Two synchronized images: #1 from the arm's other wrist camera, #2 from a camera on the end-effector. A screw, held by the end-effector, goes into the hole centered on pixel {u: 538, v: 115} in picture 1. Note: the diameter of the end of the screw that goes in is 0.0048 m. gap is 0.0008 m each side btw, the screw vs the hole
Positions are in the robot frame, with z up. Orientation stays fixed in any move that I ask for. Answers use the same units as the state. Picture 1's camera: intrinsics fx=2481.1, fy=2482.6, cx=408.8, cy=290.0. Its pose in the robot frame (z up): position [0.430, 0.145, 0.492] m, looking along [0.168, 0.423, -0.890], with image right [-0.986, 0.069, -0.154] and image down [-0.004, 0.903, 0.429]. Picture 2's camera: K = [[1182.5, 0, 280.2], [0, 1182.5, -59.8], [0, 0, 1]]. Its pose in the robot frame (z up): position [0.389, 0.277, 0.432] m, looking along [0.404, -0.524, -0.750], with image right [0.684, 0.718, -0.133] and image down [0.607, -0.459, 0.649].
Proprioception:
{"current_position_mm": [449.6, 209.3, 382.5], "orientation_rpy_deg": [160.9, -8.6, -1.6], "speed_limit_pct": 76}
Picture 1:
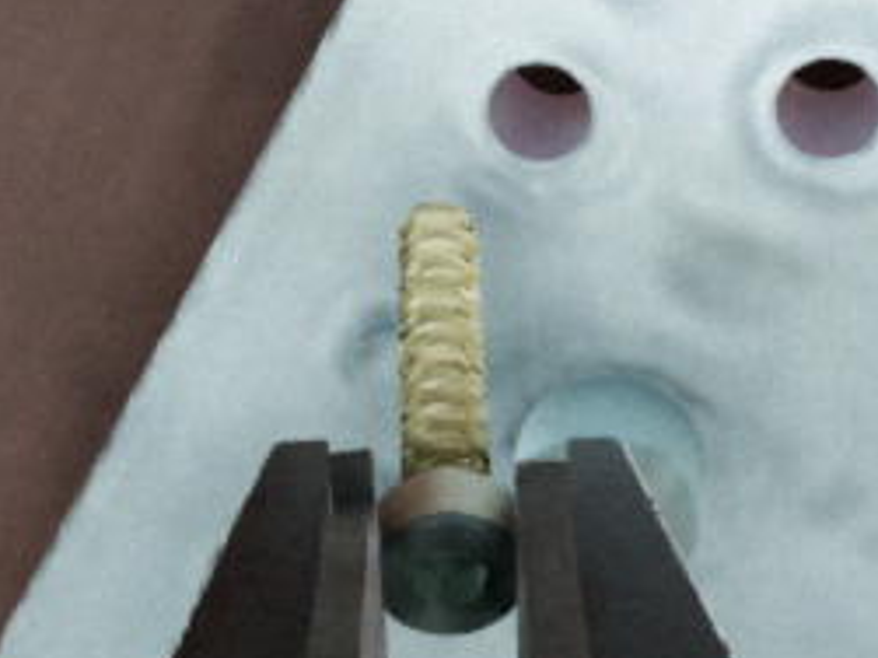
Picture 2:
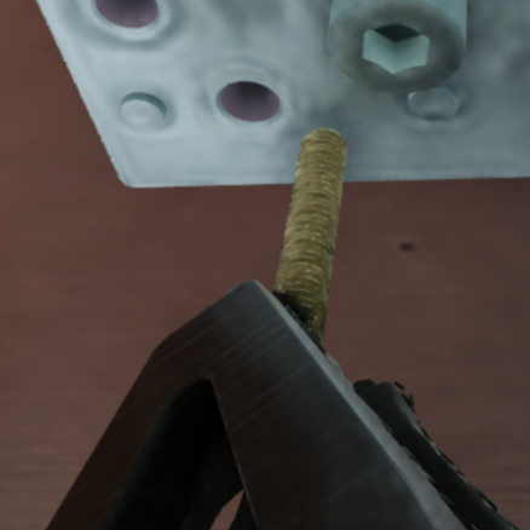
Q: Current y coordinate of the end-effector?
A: 209.3

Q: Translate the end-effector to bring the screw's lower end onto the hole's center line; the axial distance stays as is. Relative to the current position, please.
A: [-6.3, -5.8, 0.0]

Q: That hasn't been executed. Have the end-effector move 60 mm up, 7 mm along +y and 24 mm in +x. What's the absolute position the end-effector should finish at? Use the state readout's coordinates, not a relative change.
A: [473.6, 216.3, 442.5]
